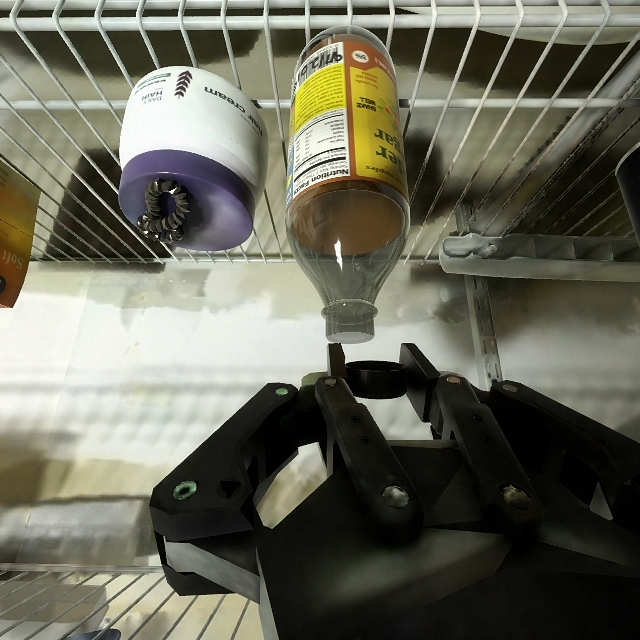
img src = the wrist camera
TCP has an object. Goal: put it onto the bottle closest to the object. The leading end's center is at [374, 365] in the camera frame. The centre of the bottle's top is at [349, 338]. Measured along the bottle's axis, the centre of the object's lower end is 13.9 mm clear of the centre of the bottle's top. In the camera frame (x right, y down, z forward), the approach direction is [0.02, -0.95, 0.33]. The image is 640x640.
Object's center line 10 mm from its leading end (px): [374, 385]
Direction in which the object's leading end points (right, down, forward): [0.00, -1.00, -0.04]
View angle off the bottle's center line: 74.2 deg
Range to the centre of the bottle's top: 16.6 cm
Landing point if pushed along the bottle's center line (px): [373, 337]
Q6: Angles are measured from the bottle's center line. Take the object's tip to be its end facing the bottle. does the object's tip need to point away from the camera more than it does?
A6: yes
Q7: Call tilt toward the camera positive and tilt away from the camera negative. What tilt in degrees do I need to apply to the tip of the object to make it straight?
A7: -21.3°
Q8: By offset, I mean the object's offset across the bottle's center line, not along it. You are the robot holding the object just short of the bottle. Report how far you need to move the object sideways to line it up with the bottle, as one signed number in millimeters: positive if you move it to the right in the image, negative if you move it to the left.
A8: -12.0 mm
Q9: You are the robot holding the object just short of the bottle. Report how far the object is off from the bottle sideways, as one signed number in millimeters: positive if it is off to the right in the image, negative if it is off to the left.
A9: +12.0 mm
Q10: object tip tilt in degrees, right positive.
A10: 1.6
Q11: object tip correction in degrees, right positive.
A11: -1.6
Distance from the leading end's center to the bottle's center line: 12.1 mm
